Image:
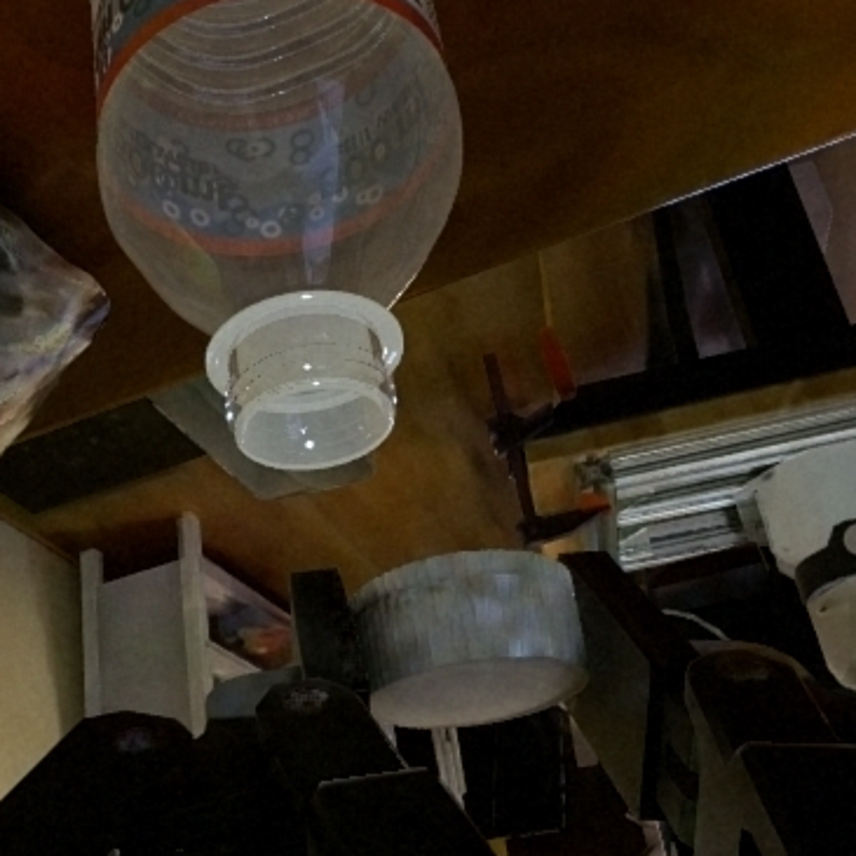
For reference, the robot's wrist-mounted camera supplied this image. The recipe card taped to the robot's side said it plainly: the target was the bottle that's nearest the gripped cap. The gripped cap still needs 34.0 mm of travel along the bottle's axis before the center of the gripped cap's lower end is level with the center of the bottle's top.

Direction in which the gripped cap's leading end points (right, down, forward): [-0.08, -0.90, 0.43]
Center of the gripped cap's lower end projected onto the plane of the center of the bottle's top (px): [419, 388]
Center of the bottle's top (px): [314, 430]
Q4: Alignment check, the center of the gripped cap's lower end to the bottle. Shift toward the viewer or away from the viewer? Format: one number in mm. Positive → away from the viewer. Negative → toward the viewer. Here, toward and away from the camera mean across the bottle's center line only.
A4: 6.8
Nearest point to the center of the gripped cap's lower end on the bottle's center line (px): [341, 630]
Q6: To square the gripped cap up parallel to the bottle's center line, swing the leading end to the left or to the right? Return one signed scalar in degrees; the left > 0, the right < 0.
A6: 0
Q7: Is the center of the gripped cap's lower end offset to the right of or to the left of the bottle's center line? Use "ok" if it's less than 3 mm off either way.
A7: Right
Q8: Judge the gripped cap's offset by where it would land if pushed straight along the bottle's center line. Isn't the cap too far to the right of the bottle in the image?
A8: Yes
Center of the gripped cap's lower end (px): [457, 595]
